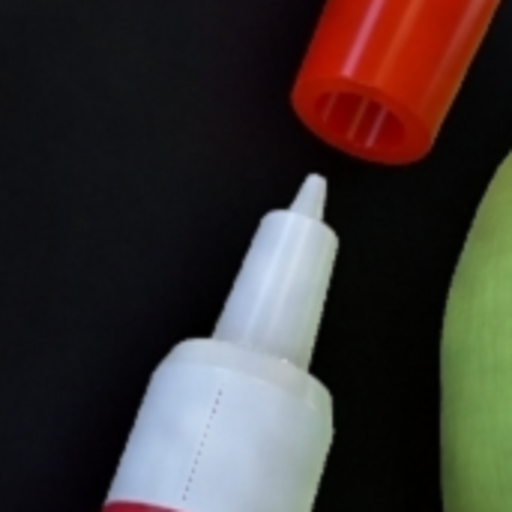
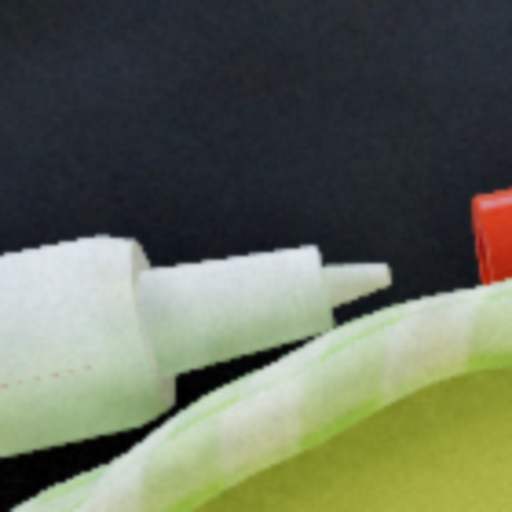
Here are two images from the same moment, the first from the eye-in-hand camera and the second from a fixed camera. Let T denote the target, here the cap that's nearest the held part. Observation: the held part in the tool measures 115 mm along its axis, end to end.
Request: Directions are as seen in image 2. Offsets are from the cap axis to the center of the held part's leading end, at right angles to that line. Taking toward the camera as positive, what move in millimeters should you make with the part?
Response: 0.6 mm

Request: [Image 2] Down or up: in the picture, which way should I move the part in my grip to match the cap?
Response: down

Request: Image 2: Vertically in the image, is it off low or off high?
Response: High

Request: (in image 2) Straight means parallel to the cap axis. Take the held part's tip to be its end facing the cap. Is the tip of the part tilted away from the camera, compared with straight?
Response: Yes

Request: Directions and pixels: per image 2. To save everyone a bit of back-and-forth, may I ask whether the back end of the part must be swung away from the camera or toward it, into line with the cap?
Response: Away

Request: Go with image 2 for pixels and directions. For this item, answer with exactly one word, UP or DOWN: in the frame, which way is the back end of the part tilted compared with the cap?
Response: DOWN

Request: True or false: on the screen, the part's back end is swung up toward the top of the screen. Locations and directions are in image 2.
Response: False

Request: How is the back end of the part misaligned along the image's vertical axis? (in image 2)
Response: Tilted down
